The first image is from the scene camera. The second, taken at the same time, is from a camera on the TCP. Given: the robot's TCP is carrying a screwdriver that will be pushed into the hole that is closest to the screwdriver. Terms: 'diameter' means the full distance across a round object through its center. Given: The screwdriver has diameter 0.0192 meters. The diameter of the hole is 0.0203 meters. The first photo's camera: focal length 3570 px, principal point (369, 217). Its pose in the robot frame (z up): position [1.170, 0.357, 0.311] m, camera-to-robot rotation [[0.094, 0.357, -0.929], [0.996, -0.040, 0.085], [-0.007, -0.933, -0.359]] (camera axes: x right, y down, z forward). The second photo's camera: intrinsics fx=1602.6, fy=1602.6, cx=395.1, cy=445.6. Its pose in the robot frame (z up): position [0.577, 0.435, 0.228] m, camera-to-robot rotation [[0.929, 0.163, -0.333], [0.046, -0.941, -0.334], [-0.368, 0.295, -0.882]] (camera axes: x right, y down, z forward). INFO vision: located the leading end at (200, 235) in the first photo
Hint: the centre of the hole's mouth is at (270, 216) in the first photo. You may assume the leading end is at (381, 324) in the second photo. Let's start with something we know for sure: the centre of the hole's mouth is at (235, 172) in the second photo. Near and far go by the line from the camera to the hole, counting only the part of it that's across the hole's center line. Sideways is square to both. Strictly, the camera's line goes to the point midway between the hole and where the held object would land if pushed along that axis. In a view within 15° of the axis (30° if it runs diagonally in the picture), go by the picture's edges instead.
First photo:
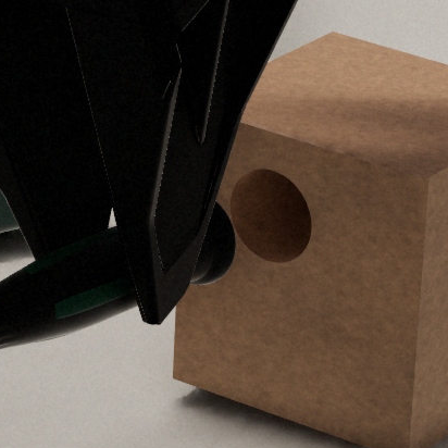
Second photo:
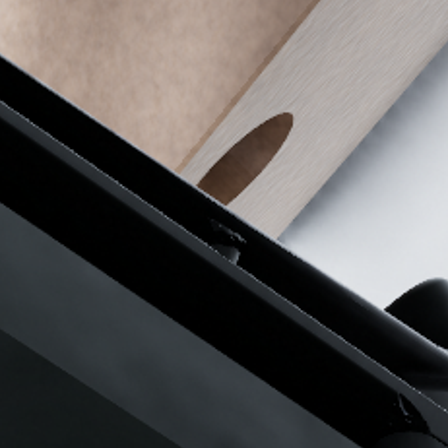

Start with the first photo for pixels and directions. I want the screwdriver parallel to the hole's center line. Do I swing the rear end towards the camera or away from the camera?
away
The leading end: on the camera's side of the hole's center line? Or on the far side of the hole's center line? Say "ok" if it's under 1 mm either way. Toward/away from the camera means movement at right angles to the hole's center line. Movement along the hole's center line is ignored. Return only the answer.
camera's side
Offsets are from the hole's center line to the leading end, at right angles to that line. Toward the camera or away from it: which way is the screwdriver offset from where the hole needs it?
Toward
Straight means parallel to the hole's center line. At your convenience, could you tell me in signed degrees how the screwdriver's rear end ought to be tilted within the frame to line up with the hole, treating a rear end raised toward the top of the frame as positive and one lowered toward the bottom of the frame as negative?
-3°
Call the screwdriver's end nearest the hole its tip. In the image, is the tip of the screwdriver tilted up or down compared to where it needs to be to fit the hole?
down
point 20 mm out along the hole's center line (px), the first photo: (214, 246)
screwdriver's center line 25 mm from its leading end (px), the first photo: (127, 265)
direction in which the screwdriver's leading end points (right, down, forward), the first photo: [0.53, -0.23, 0.81]
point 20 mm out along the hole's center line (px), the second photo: (346, 284)
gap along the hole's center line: 27.3 mm
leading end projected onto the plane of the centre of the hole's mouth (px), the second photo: (225, 166)
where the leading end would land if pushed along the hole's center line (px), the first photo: (278, 194)
